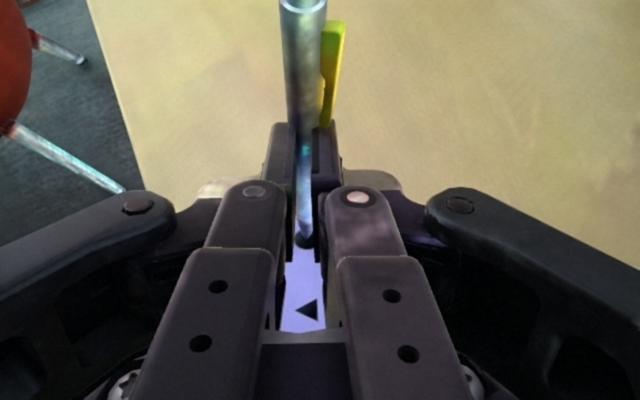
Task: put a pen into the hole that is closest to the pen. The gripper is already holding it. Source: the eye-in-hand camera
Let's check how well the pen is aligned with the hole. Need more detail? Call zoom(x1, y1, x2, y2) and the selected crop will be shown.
zoom(260, 160, 370, 270)
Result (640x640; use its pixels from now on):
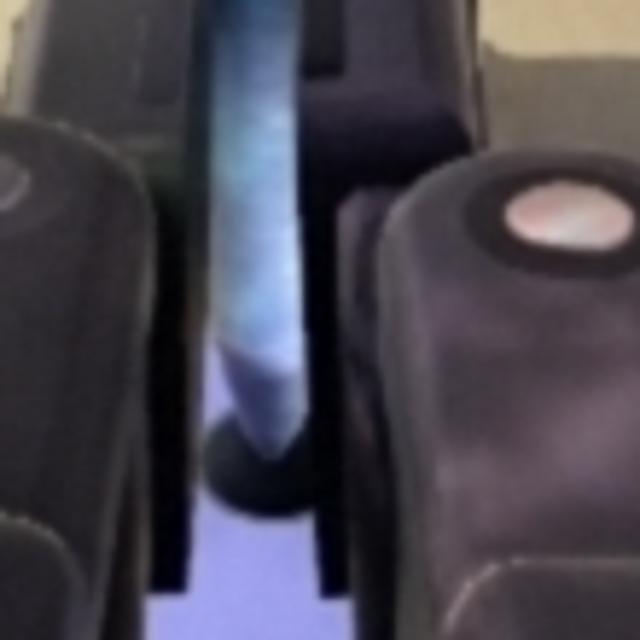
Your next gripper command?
Tilt the pen's rear end 19° farther from the camera, pivoting on its leading end. Then slide it straight in.
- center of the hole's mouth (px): (275, 460)
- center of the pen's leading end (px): (271, 456)
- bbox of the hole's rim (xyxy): [200, 405, 349, 517]
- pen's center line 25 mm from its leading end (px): (270, 328)
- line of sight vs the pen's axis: 20°
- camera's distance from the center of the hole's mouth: 20.0 cm
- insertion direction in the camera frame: [-0.03, 0.70, 0.71]
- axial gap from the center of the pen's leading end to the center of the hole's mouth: 1.1 mm
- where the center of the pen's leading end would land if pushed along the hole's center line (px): (271, 465)
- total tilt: 20°
